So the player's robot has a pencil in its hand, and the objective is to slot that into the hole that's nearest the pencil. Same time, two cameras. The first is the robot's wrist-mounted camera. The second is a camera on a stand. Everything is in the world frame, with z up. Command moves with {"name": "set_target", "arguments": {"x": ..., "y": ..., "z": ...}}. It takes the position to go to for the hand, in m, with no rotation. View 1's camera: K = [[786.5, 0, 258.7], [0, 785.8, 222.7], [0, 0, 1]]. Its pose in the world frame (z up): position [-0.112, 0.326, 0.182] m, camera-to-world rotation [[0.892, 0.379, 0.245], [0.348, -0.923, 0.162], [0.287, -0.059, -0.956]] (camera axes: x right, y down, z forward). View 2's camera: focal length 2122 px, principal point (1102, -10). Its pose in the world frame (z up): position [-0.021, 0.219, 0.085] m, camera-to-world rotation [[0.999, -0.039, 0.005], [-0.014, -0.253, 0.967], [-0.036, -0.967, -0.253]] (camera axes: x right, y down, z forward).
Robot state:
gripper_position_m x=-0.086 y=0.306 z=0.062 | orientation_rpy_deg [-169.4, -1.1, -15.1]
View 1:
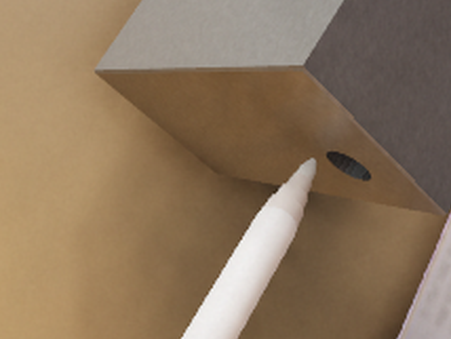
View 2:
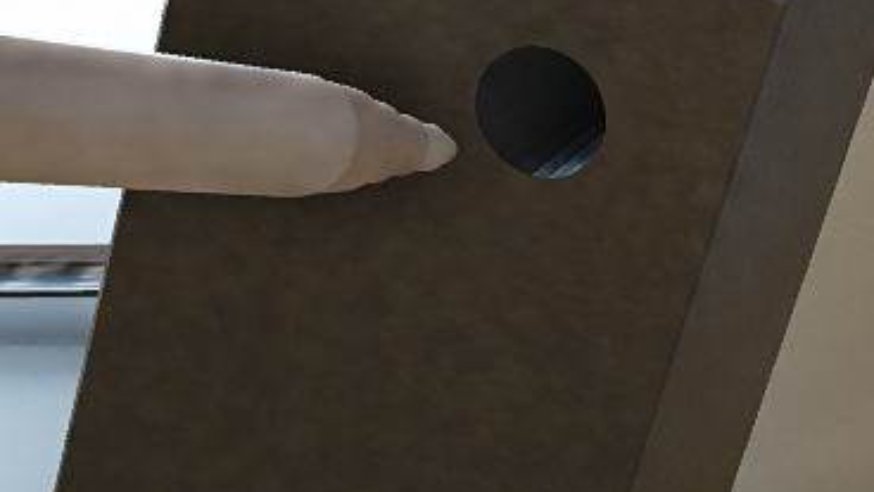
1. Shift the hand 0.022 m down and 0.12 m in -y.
{"name": "set_target", "arguments": {"x": -0.086, "y": 0.186, "z": 0.040}}
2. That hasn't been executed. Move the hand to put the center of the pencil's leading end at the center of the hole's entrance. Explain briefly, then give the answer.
Now at x=-0.086 y=0.306 z=0.062
Move by x=0.007 y=0.001 z=0.002
x: -0.086 + 0.007 = -0.079
y: 0.306 + 0.001 = 0.307
z: 0.062 + 0.002 = 0.064
So: {"name": "set_target", "arguments": {"x": -0.079, "y": 0.307, "z": 0.064}}
